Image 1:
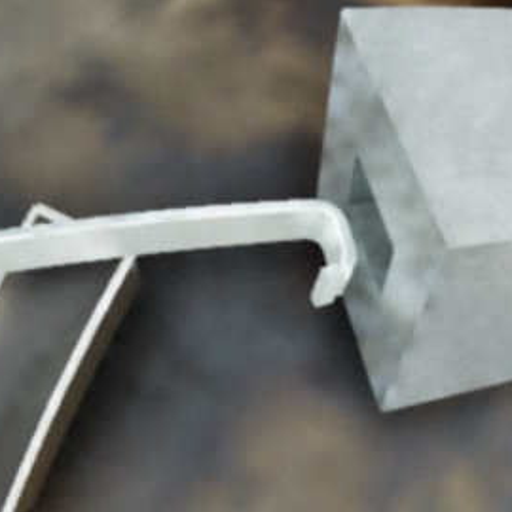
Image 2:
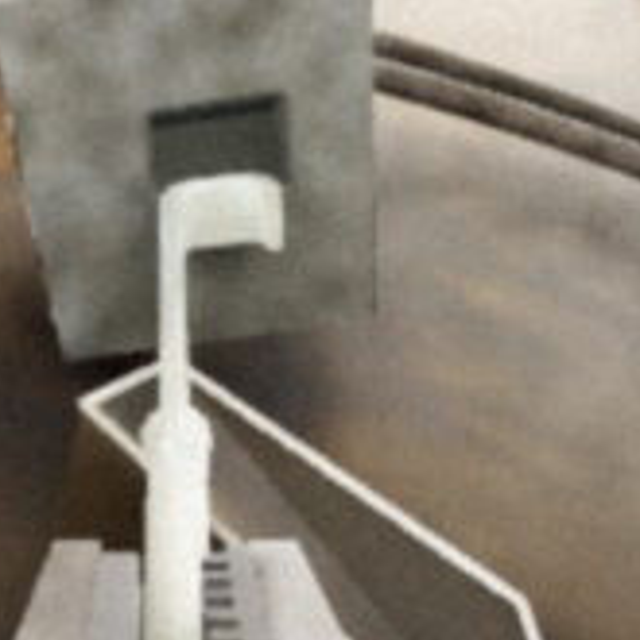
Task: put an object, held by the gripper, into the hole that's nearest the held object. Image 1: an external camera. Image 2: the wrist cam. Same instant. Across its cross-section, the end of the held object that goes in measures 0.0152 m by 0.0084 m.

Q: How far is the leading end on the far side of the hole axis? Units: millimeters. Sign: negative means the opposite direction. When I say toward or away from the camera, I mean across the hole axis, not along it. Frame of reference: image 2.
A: +6.5

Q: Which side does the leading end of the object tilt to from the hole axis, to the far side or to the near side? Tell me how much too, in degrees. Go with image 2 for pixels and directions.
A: 8 deg to the far side

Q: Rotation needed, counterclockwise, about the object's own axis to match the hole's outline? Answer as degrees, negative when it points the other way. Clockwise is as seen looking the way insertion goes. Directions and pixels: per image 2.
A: +1

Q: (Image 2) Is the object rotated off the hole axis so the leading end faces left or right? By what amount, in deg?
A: 0 deg
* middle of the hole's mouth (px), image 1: (368, 223)
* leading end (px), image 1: (345, 249)
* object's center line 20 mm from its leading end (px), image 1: (219, 260)
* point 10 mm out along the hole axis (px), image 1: (303, 234)
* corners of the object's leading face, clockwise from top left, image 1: (342, 202), (363, 266), (349, 296), (330, 235)
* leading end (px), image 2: (220, 208)
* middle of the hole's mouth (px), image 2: (217, 149)
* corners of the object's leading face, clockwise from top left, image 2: (170, 180), (264, 168), (268, 234), (178, 246)
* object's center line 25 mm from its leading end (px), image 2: (227, 279)
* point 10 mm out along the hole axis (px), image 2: (221, 185)
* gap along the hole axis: 2.7 mm
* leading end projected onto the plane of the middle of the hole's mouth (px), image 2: (219, 198)
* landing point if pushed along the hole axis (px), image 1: (362, 246)

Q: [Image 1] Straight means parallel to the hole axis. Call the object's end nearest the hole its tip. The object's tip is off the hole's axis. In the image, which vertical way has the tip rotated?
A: Down
